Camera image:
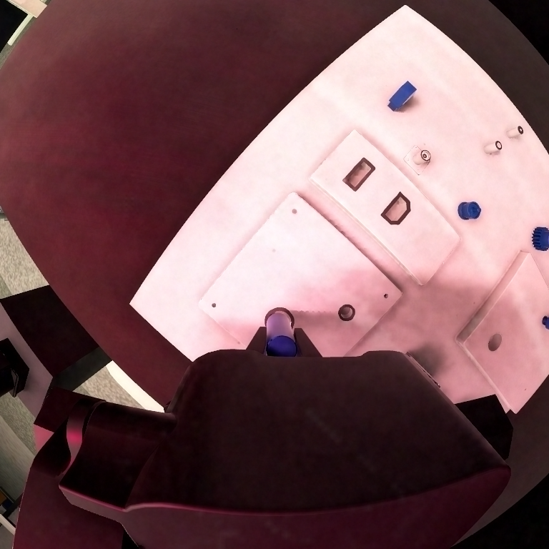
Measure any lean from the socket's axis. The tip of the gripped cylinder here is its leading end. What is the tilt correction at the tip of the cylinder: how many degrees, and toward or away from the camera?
4.8° toward the camera
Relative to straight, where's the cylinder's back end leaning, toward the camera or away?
It's leaning toward the camera.
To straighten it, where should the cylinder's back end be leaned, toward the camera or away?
It should be leaned away from the camera.
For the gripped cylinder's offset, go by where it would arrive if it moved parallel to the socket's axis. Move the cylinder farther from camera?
Yes
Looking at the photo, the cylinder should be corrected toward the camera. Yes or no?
No
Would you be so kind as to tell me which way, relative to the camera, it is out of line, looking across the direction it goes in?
Toward the camera
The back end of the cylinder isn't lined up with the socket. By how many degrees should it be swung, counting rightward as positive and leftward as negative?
-4.7°
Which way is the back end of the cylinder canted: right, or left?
It's canted right.
